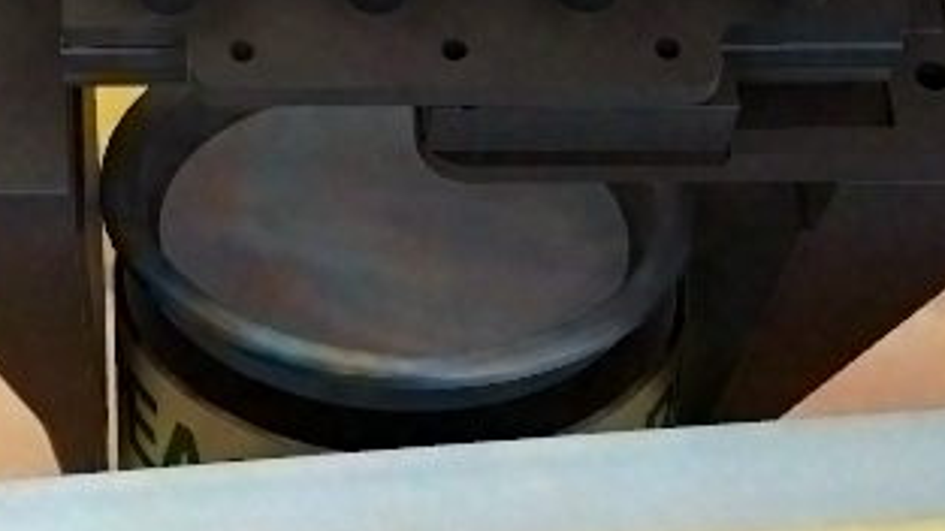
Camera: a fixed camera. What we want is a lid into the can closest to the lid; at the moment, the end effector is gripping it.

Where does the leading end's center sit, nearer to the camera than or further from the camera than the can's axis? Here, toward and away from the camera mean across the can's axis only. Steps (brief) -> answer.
Leading end at (391, 242), can at (396, 270)
Gap along the axis ≈ 0.7 mm
Pushed straight in, it lands at (391, 246)
Its miss has a component of 23.0 px further from the camera
Scale that way ≈ 5.52 px/mm
Offset = 23.0 / 5.52 = 4.2 mm
Answer: Further

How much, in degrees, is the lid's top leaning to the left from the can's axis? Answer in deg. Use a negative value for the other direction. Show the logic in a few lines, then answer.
Leading end at (391, 242)
10 mm back along its center line: (395, 173)
If it were straight, that would be at (393, 173)
The difference has a component of 1.6 px to the right
At about 8.94 px/mm, that's 1.6 / 8.94 = 0.2 mm
Its top leans asin(0.2 / 10) = 1° that way, so its leading end points to the left
Answer: -1
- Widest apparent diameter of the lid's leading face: 517 px
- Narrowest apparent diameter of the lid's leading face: 320 px
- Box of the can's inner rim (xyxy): [126, 108, 674, 453]
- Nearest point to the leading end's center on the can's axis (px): (396, 265)
